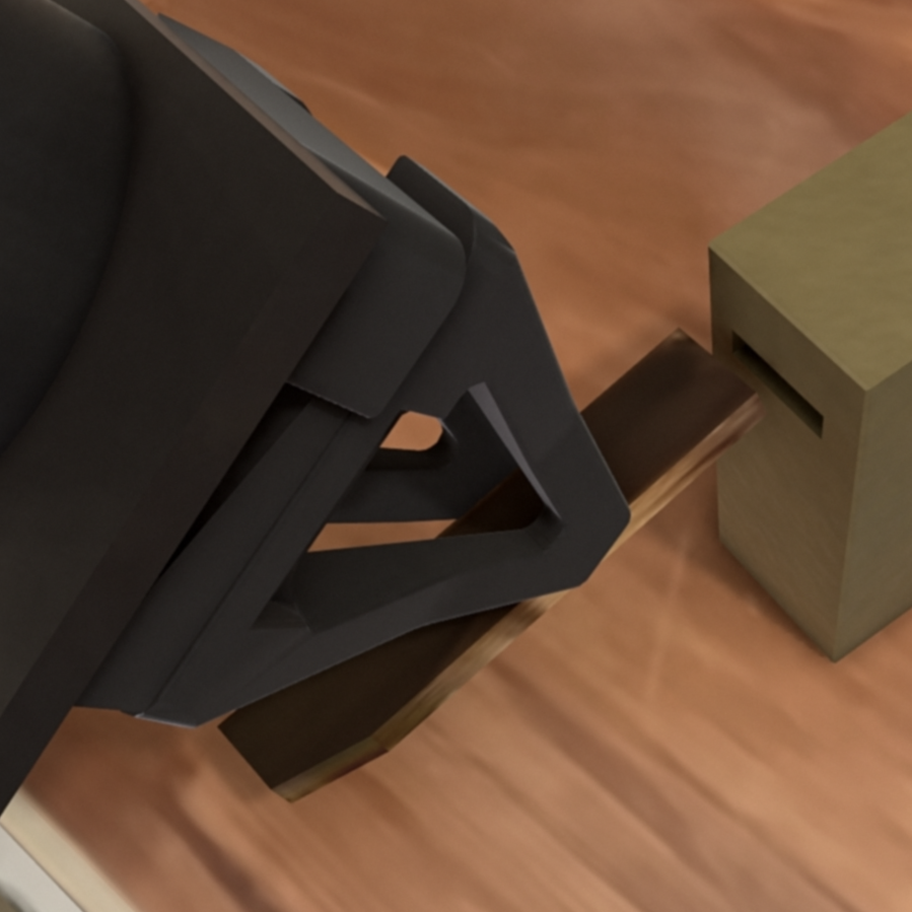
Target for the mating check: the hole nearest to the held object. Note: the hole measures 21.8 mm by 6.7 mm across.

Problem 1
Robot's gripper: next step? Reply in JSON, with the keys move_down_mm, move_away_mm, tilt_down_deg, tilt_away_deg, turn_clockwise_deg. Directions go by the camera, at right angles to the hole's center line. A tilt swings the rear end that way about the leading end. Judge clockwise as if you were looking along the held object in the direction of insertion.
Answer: {"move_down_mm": 6.7, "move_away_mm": -3.1, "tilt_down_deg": -7, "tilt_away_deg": -8, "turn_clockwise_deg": 12}

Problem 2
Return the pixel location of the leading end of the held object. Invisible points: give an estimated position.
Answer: (723, 368)

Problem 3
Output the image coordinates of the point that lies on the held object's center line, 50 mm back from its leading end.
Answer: (487, 574)

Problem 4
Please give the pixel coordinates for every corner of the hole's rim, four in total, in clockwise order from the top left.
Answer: (732, 328), (823, 416), (821, 439), (732, 353)

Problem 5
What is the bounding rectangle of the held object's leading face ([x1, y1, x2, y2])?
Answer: [678, 326, 770, 411]

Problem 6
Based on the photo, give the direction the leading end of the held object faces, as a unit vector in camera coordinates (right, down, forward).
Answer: [0.76, -0.65, 0.04]

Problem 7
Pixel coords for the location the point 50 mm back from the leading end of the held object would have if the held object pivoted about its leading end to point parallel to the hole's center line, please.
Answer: (465, 540)

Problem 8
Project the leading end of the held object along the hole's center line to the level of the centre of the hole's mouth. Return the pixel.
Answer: (746, 353)
